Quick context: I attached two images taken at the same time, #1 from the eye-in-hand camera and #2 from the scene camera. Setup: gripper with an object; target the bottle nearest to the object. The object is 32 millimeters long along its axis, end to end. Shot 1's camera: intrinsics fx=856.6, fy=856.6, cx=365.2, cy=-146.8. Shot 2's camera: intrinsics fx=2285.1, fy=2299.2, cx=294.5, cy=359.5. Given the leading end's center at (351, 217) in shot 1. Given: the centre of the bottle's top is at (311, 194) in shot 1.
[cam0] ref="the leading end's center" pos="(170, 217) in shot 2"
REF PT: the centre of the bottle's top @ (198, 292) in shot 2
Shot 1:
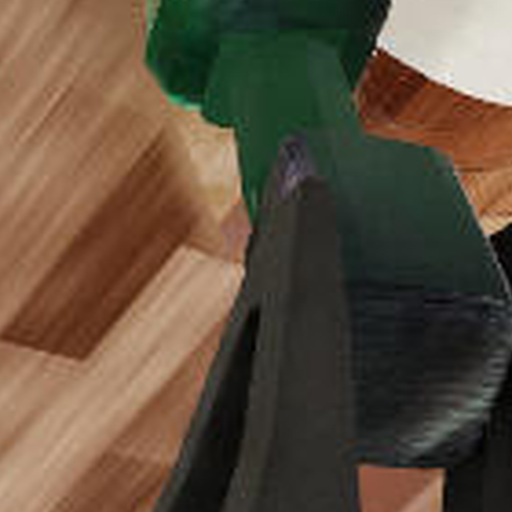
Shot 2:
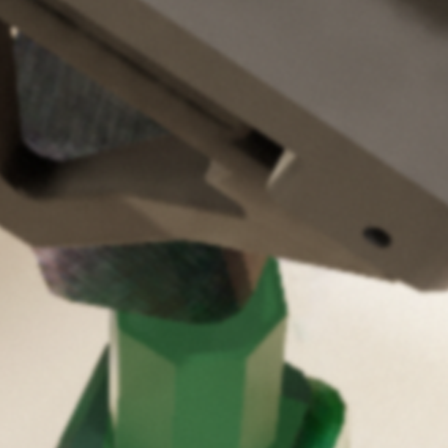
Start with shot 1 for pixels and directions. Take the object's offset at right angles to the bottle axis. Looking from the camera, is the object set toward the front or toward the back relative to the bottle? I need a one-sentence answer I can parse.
It is set toward the front.
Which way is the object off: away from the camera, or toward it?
toward
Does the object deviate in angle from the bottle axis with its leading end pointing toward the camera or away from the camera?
away
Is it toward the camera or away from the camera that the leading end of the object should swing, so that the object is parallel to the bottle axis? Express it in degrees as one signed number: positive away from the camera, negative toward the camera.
-13
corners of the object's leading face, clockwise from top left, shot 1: (286, 119), (465, 152), (410, 306), (234, 283)
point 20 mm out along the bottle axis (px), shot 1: (334, 298)
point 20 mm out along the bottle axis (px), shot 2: (204, 192)
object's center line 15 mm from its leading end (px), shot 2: (145, 143)
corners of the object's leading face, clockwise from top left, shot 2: (108, 110), (312, 142), (238, 332), (26, 293)
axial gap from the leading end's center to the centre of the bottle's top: 9.4 mm
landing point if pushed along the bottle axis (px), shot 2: (169, 262)
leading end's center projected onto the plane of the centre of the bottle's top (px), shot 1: (339, 172)
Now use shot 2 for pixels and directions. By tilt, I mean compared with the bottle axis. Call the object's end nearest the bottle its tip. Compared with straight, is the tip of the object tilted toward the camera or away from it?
The tip is tilted 2° away from the camera.
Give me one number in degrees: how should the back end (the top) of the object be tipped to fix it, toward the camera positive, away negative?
-2°
